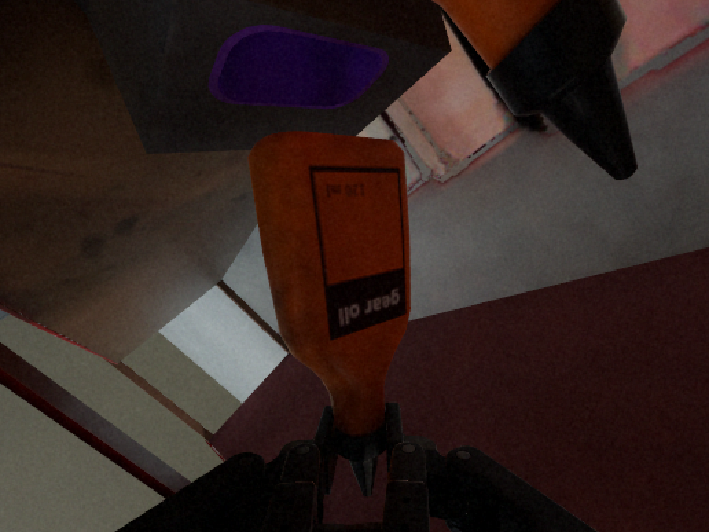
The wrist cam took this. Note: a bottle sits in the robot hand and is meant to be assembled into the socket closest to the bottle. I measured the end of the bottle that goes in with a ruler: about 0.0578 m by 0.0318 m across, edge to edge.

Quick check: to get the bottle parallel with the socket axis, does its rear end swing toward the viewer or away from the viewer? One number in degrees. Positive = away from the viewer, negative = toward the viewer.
-8
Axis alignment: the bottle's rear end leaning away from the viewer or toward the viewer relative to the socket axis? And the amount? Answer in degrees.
8 degrees away
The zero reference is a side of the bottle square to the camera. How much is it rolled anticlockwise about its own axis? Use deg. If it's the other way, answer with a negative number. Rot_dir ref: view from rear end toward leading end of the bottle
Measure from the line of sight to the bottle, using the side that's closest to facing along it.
-34
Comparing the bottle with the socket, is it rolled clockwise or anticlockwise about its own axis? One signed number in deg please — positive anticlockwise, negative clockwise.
3
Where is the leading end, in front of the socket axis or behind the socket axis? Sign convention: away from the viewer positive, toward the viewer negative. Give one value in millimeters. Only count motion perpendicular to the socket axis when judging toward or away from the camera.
0
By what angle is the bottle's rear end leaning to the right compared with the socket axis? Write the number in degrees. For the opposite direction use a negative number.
-14
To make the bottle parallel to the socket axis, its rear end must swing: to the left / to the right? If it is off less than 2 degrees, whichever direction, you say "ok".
Right
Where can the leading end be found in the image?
(330, 144)
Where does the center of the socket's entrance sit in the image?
(306, 76)
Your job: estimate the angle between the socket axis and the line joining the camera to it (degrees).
62
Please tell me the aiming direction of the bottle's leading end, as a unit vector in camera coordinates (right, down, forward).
[-0.08, -0.95, -0.30]
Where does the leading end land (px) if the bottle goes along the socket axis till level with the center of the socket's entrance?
(307, 76)
